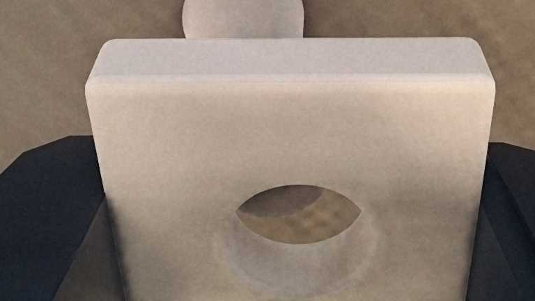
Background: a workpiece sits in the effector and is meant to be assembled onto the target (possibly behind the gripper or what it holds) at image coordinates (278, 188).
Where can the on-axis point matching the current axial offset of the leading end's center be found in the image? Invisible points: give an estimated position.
(283, 213)
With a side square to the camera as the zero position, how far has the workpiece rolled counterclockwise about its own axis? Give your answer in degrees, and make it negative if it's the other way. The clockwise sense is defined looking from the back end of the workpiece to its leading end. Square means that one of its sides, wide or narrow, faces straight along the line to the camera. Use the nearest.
+1.0
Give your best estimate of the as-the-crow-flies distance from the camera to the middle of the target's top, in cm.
10.8 cm
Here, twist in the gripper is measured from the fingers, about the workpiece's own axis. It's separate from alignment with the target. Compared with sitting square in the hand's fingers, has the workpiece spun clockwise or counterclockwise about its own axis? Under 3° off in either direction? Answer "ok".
ok
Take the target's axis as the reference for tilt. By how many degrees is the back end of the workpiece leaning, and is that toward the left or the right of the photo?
8.4°, toward the left.
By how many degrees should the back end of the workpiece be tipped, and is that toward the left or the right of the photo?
8.4°, toward the right.
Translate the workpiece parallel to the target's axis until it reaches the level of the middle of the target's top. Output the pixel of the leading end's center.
(289, 165)
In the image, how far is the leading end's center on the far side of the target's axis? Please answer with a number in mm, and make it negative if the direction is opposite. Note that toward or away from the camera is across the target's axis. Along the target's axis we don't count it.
-3.3
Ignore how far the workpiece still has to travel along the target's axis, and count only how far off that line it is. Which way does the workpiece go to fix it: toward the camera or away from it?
Away from the camera, 3.3 mm.
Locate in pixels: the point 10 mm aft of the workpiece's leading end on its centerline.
(295, 243)
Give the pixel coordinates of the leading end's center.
(295, 189)
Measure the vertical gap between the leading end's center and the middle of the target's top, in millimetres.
5.6 mm
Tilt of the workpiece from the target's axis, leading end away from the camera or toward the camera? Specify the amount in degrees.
toward, 2.7°
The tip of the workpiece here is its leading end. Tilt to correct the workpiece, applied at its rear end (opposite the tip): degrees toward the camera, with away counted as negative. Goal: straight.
2.7°
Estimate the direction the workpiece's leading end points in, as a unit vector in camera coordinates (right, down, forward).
[-0.01, -0.54, 0.84]
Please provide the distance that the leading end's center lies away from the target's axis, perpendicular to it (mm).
3.9 mm
